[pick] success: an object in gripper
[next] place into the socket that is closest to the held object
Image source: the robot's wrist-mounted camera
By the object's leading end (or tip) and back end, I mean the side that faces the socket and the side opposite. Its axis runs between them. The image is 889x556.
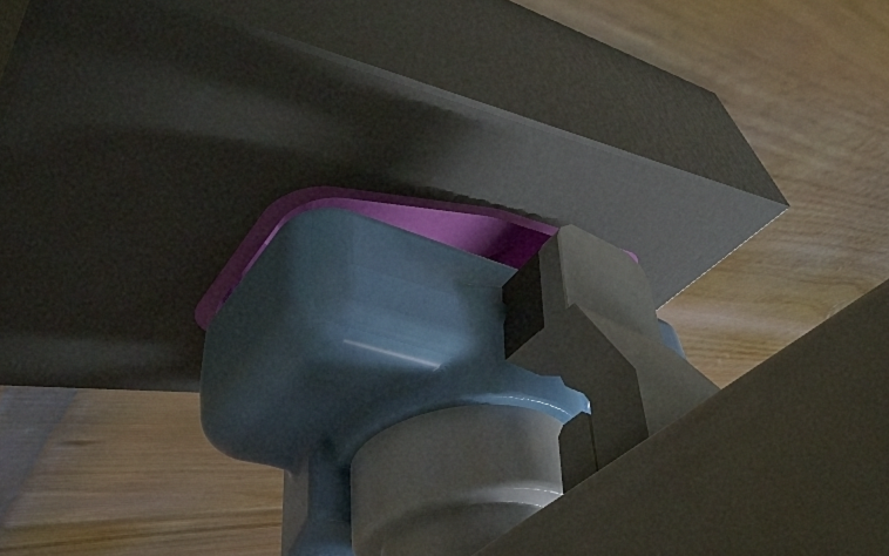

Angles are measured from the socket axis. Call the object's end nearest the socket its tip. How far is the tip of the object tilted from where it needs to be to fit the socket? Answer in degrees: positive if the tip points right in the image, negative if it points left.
+7°
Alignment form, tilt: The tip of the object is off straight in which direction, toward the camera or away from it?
The tip is off straight by 7° away from the camera.
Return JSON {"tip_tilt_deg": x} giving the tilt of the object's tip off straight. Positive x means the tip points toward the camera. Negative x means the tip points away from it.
{"tip_tilt_deg": -7}
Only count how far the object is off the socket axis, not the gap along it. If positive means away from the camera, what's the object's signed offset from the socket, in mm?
-13 mm
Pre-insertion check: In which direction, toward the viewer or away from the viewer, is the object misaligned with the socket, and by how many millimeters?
Toward the viewer, 13 mm
